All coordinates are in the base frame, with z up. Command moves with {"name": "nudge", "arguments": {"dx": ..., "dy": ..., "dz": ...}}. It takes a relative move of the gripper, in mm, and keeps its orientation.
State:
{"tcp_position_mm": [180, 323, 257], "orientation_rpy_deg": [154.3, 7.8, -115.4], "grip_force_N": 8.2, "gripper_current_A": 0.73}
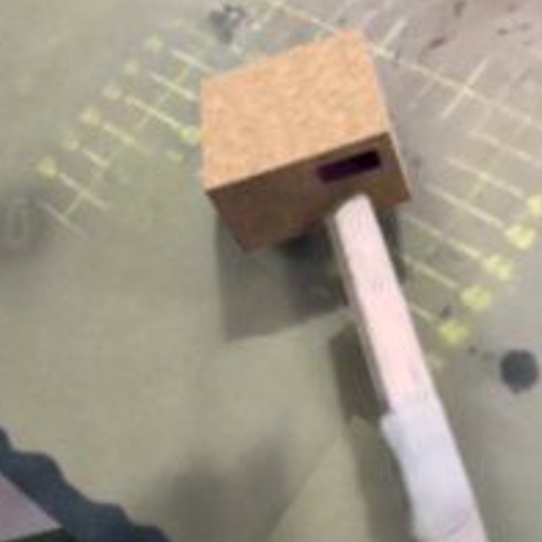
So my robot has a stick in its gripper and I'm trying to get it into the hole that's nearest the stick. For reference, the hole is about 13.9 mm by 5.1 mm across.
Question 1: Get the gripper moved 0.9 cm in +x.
{"name": "nudge", "arguments": {"dx": 9, "dy": 0, "dz": 0}}
